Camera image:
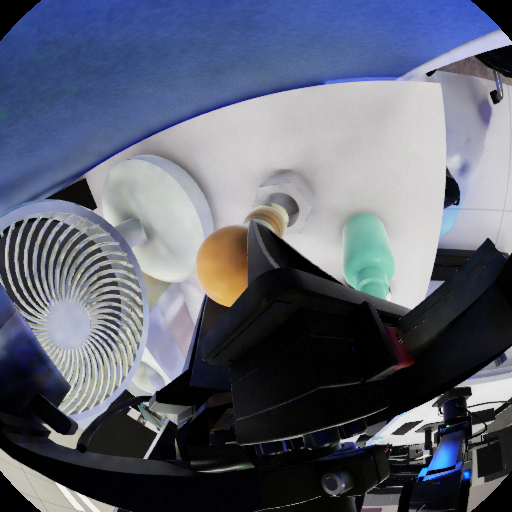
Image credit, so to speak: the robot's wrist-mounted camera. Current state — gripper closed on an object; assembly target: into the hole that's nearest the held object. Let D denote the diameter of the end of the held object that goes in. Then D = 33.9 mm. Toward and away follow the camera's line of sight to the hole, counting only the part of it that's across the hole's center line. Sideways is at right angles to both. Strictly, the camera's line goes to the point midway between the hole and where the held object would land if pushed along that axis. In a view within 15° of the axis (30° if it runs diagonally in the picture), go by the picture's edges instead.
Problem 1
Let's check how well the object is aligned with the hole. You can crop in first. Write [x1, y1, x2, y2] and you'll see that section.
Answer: [170, 170, 380, 380]
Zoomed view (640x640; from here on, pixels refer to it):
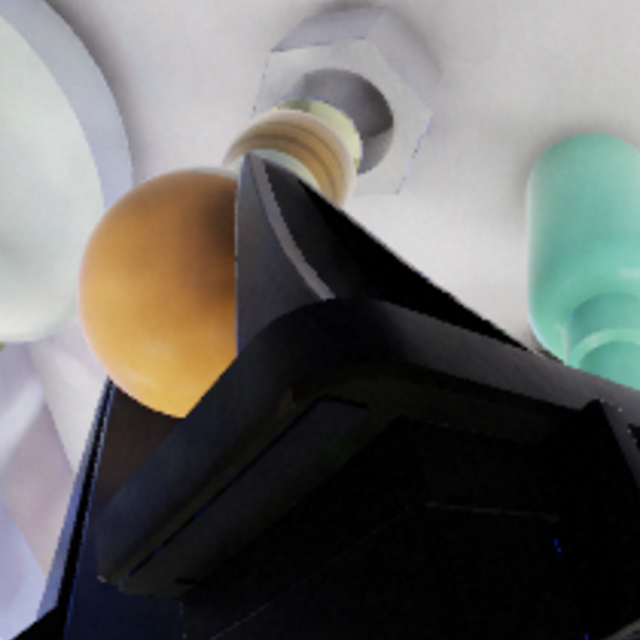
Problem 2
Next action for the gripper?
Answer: Tilt the object's back end 7.0 degrees away from the camera, pivoting on its leading end. Move the object 3.2 mm right and 4.6 mm toward the camera. Then slide it straight in.
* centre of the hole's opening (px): [335, 124]
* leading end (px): [308, 148]
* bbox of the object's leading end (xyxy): [257, 96, 361, 197]
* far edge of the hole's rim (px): [309, 168]
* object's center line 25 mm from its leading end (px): [285, 179]
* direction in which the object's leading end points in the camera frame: [0.29, -0.45, 0.85]
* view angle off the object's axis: 22.5 degrees
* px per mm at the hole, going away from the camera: 3.1
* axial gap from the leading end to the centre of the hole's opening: 12.3 mm
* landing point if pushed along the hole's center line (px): [319, 130]
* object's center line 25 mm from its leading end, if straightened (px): [282, 190]
